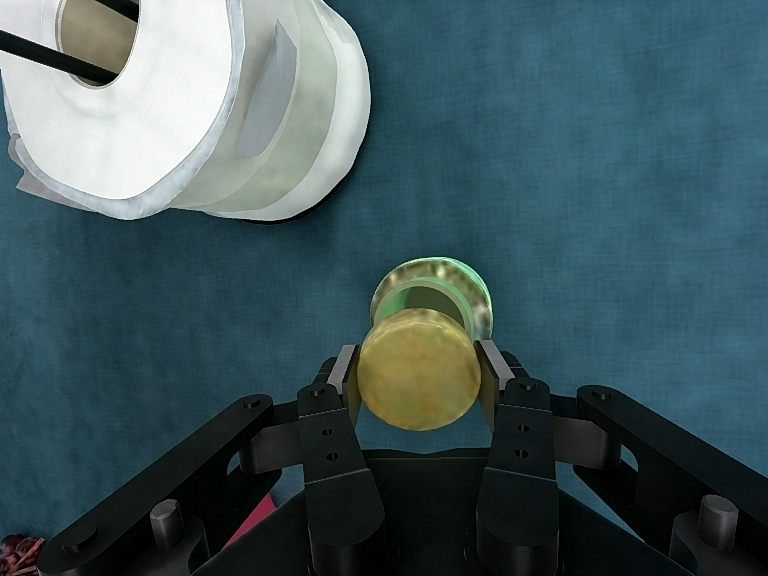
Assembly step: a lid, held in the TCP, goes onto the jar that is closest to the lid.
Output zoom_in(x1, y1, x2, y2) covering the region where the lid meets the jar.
zoom_in(280, 170, 550, 440)
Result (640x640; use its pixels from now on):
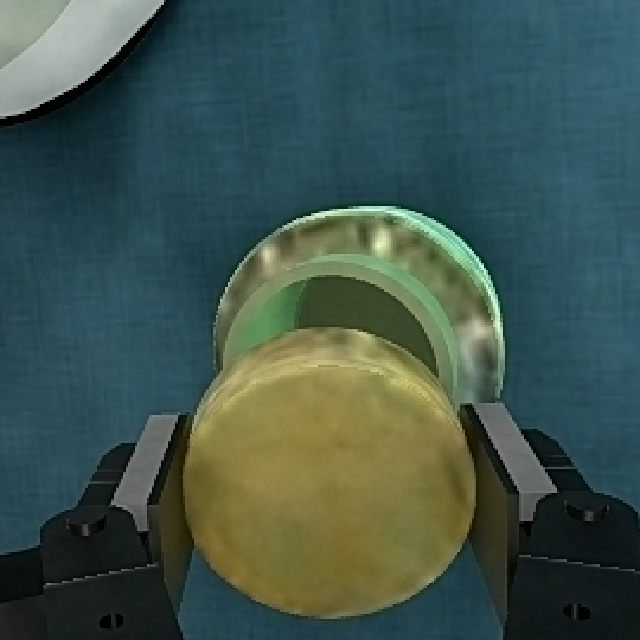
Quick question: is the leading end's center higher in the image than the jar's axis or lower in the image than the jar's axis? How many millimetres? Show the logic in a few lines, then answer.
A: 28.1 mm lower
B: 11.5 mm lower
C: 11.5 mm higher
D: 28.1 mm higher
Leading end at [325, 452], jar at [333, 377]
Gap along the axis ≈ 7.2 mm
Pushed straight on, it lands at [333, 439]
Its miss has a component of 61.8 px toward the bottom of the picture
Scale that way ≈ 5.37 px/mm
Offset = 61.8 / 5.37 = 11.5 mm
=> B
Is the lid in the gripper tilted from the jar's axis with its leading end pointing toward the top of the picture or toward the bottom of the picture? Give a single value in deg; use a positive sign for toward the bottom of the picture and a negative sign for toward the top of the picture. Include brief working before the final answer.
Leading end at [325, 452]
10 mm back along its center line: [326, 483]
If it were straight, that would be at [312, 471]
The difference has a component of 11.2 px toward the bottom of the picture
At about 5.86 px/mm, that's 11.2 / 5.86 = 1.9 mm
Its back end leans asin(1.9 / 10) = 11° that way, so its leading end points toward the top of the picture
=> -11
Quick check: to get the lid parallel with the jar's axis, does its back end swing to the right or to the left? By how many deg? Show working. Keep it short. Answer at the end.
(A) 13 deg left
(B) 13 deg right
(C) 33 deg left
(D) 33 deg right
Leading end at [325, 452]
10 mm back along its center line: [326, 483]
If it were straight, that would be at [312, 471]
The difference has a component of 14.0 px to the right
At about 6.02 px/mm, that's 14.0 / 6.02 = 2.3 mm
Its back end leans asin(2.3 / 10) = 13° that way, so its leading end points to the left
=> A
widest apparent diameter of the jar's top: 235 px
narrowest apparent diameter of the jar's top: 220 px
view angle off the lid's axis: 30 deg
